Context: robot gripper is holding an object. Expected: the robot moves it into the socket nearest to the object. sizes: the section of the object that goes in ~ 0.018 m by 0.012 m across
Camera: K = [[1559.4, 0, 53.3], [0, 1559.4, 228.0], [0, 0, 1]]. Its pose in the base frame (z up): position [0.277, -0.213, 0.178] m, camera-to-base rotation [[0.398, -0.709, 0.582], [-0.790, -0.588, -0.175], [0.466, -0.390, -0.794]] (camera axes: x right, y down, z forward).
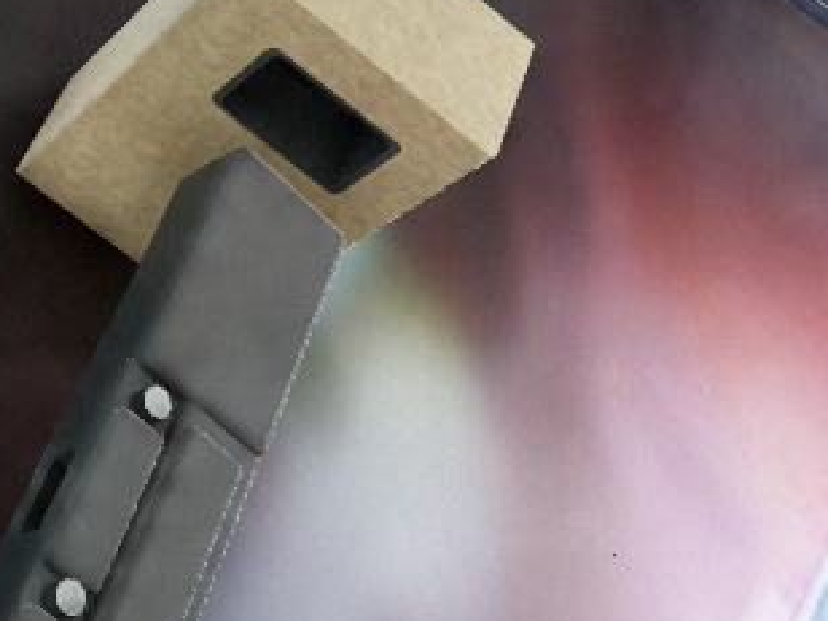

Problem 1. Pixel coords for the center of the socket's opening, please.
[304, 123]
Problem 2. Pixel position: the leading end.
[264, 205]
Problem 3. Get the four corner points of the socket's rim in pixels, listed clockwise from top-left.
[218, 101], [276, 53], [394, 146], [331, 188]
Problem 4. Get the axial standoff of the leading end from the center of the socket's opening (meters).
0.0153 m
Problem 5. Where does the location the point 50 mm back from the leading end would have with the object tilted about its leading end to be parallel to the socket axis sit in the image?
[103, 558]
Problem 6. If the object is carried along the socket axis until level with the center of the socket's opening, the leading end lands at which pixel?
[304, 118]
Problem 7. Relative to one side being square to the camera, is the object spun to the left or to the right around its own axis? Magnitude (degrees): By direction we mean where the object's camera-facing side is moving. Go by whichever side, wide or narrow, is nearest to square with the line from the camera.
Right, 27.8°
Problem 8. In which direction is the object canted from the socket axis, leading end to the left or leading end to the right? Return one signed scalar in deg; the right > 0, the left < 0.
-0.7
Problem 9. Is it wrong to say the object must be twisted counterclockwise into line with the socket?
No
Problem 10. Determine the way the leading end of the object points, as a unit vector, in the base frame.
[1.00, 0.01, -0.02]
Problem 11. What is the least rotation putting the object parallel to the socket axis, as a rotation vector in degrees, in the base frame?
[0, -1, 0]
